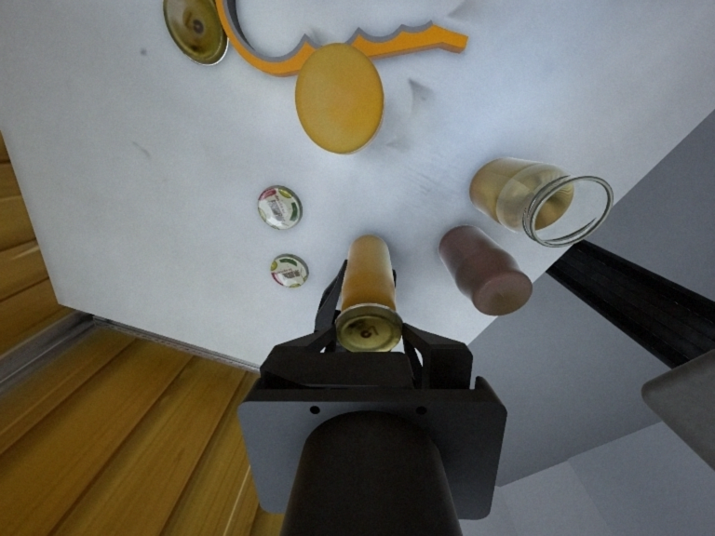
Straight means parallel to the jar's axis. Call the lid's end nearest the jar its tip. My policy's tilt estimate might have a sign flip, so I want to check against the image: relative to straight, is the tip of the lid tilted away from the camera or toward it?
The tip is tilted toward the camera.

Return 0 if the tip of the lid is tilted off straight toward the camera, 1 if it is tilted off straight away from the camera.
0

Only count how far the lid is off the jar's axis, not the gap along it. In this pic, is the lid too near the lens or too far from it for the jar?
Too near
